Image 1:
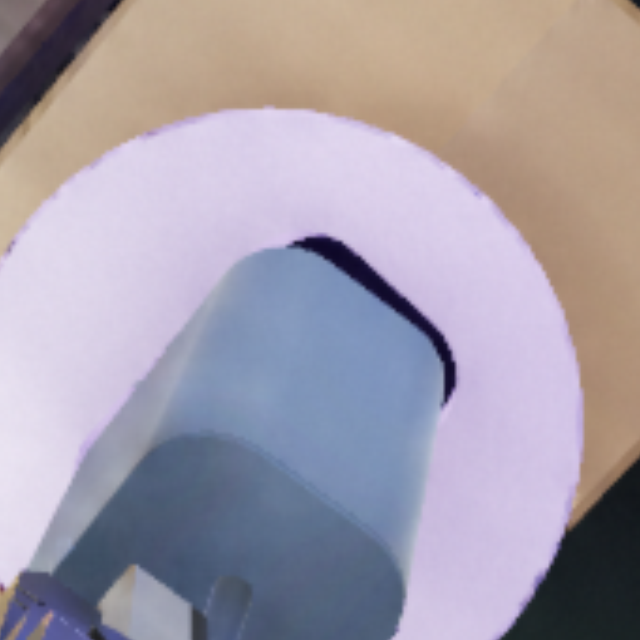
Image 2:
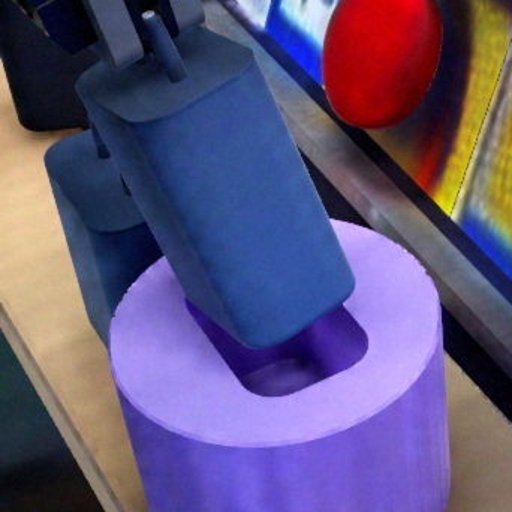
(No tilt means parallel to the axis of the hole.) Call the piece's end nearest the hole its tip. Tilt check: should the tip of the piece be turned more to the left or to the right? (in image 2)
left
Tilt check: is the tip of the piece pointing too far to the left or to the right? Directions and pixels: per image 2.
right
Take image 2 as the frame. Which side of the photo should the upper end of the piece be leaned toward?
The right.
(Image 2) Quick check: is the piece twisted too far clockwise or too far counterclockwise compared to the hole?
counterclockwise
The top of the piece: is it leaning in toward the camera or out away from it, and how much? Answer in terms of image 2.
Out away from the camera, 11 degrees
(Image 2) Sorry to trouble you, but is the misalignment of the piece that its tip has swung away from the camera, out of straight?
No
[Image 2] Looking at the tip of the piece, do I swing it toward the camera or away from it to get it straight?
Away
